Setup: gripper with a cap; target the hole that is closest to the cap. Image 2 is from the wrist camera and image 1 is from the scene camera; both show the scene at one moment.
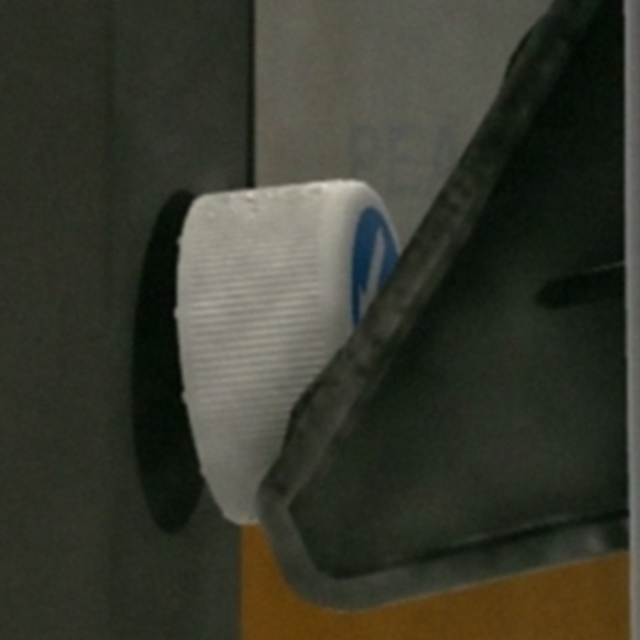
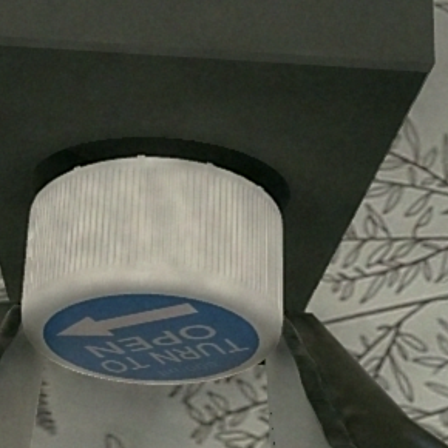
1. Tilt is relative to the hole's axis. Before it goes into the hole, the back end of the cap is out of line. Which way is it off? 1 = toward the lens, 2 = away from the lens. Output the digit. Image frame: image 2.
1
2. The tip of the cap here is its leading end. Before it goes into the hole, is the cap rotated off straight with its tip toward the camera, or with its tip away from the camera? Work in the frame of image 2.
It's rotated with its tip away from the camera.
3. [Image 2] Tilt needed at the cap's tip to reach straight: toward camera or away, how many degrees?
Toward, 8.2°
